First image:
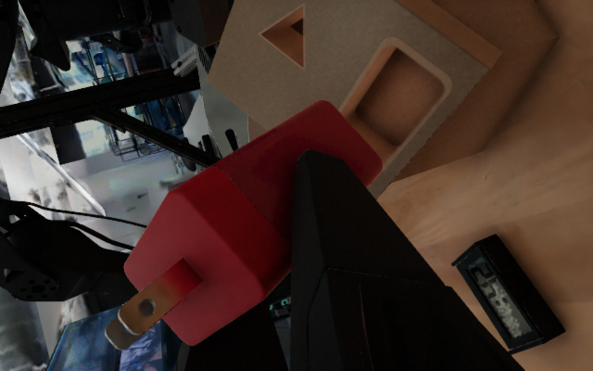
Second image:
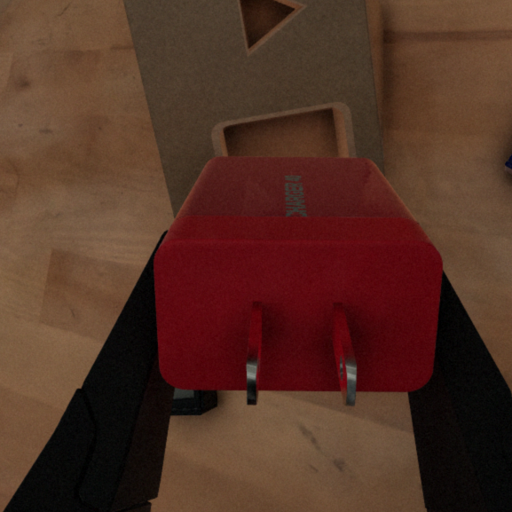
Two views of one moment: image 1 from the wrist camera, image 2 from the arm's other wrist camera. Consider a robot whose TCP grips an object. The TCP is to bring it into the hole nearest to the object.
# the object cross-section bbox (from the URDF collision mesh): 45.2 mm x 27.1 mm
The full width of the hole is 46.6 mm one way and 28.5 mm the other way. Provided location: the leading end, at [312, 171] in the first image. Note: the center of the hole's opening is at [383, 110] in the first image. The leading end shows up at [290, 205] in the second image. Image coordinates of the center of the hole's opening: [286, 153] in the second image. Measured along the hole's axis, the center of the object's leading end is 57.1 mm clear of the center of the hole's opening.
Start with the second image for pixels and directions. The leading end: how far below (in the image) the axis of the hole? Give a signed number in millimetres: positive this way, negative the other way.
0
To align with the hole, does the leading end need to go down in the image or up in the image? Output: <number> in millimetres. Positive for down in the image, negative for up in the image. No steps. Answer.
0
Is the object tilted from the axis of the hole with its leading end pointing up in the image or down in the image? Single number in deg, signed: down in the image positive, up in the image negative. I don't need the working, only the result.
1
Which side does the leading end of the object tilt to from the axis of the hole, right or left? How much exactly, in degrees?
right, 4°
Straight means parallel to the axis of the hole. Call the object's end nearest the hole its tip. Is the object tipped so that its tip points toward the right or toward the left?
Its tip points toward the right.
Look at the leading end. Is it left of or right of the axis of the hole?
left
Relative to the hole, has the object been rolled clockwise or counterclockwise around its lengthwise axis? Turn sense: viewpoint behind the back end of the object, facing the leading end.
clockwise
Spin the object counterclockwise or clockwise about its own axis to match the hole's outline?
counterclockwise
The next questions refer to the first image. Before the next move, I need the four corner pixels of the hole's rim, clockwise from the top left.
[387, 40], [449, 86], [379, 170], [329, 130]
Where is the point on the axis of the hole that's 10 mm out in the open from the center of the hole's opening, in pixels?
[374, 118]
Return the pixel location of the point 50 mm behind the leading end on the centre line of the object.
[199, 266]
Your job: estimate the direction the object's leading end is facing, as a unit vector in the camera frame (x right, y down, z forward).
[0.54, -0.45, 0.71]
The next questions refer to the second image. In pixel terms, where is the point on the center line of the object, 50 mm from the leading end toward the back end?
[296, 302]
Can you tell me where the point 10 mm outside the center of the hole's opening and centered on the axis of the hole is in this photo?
[288, 160]
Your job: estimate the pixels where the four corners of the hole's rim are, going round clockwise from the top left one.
[217, 127], [342, 105], [351, 178], [231, 199]
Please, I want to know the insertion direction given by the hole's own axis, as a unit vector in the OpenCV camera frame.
[-0.07, -0.26, 0.96]
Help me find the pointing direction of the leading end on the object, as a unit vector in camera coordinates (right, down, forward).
[0.00, -0.24, 0.97]
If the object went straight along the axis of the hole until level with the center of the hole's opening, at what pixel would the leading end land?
[276, 153]
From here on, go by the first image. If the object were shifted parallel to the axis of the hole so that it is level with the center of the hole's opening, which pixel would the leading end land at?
[377, 115]
